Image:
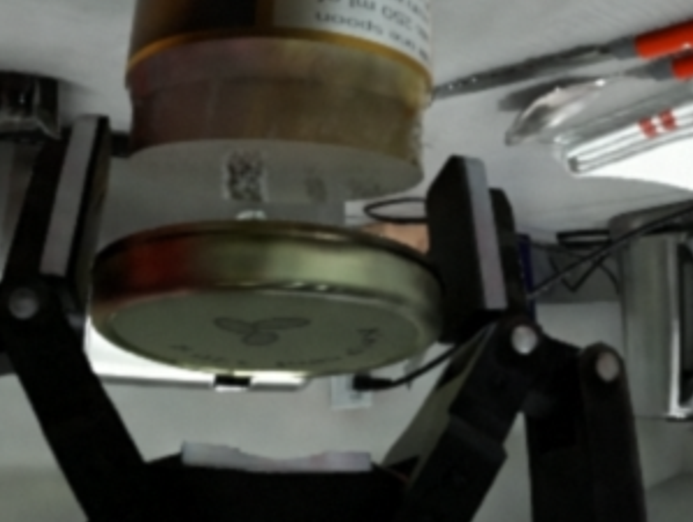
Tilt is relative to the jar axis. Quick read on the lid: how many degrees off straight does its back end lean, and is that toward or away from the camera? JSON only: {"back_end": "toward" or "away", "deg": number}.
{"back_end": "toward", "deg": 17}
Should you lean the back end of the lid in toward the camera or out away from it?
away
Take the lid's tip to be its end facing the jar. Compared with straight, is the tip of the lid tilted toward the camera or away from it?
The tip is tilted 17° away from the camera.
